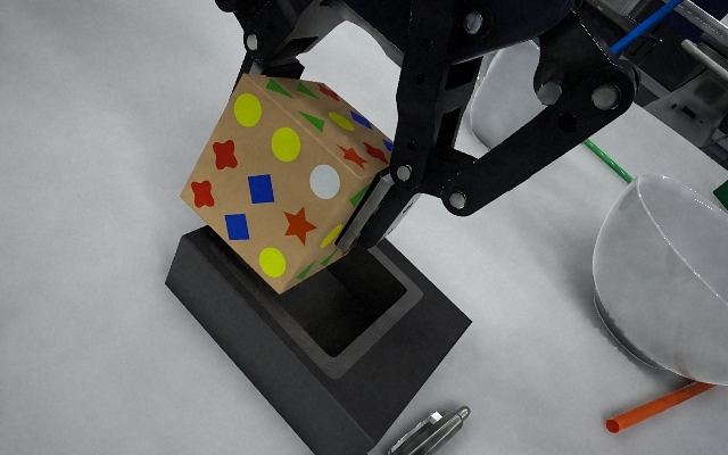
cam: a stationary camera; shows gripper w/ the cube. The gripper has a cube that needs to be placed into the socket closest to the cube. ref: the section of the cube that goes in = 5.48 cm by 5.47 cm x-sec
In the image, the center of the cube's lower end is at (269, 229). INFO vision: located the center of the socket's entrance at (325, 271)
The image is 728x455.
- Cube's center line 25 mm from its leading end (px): (299, 183)
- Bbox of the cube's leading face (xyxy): [177, 179, 345, 297]
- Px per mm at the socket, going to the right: 2.4
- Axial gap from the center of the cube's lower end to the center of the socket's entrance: 5.4 mm
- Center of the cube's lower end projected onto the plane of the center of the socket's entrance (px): (264, 238)
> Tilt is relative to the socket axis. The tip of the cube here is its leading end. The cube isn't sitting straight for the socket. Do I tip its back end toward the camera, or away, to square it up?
Toward
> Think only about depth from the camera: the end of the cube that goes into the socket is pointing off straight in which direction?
Toward the camera
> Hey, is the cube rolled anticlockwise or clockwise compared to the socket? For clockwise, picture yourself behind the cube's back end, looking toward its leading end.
Anticlockwise
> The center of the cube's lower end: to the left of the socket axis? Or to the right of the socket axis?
Left
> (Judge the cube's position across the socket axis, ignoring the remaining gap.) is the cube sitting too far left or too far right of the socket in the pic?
too far left
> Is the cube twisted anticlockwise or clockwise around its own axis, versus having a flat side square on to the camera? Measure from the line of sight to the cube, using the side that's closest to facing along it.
Clockwise
